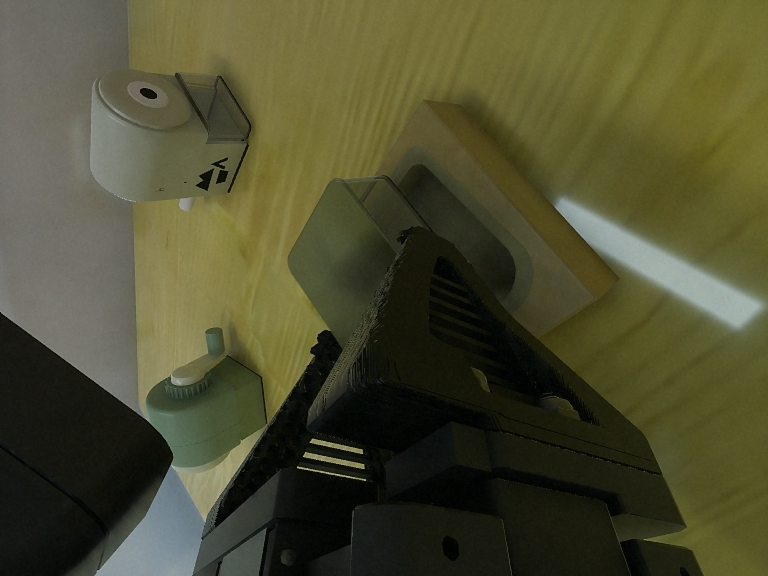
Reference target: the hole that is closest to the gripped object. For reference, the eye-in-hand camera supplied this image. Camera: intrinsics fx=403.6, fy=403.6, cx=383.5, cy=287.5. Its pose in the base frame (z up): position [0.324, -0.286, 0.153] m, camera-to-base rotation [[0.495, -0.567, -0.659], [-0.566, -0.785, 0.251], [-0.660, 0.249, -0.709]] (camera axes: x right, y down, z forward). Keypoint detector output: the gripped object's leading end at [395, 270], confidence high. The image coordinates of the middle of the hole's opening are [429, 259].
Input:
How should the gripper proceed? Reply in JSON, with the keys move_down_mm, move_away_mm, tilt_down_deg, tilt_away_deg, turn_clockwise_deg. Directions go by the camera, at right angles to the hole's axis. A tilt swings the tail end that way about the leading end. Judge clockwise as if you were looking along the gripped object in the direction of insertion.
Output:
{"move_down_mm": 0.3, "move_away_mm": -7.7, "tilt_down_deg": -1, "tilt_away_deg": 1, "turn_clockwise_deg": 0}

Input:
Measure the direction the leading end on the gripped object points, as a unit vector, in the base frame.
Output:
[-0.01, 0.02, -1.00]

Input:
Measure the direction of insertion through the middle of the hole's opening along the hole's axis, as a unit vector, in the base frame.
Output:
[0.00, 0.00, -1.00]

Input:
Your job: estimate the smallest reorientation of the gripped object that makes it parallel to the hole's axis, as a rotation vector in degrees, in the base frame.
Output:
[-1, -1, 0]

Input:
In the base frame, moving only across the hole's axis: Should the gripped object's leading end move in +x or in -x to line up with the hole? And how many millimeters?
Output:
7.0 mm +x

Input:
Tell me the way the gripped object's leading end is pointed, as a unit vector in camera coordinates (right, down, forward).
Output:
[0.64, -0.26, 0.72]

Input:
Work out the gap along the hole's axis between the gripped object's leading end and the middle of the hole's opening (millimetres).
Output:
12.2

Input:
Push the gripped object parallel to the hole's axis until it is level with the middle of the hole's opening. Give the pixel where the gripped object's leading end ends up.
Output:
[414, 264]

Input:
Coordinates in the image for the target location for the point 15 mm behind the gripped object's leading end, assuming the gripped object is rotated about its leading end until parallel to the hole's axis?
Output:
[368, 280]
